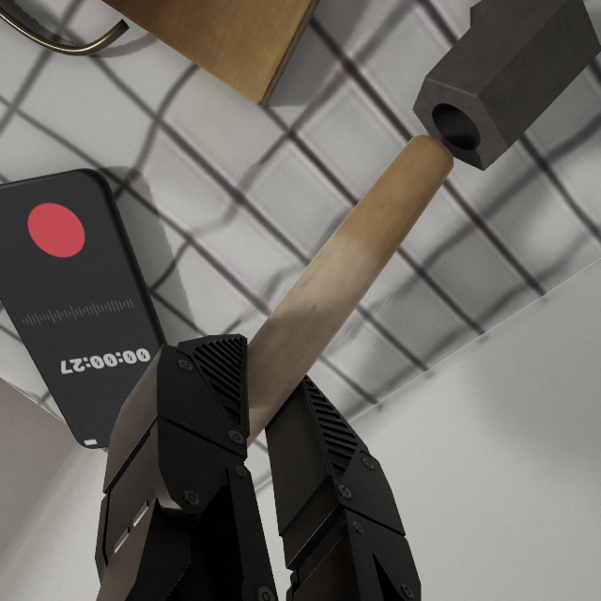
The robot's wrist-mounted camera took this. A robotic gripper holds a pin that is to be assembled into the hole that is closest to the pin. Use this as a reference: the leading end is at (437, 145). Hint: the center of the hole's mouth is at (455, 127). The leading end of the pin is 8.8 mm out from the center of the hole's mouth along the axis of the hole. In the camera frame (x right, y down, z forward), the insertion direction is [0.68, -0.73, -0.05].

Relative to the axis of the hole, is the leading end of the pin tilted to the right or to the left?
left
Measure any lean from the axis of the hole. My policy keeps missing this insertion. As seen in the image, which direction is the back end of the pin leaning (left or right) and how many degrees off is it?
Right, 6 degrees
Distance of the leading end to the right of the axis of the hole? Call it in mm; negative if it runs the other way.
0
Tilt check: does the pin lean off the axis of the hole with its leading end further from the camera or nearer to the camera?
nearer
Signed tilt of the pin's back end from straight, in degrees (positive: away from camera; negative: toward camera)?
+8°
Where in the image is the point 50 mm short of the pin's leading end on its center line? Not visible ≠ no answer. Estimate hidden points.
(352, 259)
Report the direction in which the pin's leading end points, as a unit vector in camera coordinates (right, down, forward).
[0.59, -0.79, -0.19]
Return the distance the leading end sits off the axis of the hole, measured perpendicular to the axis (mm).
0 mm
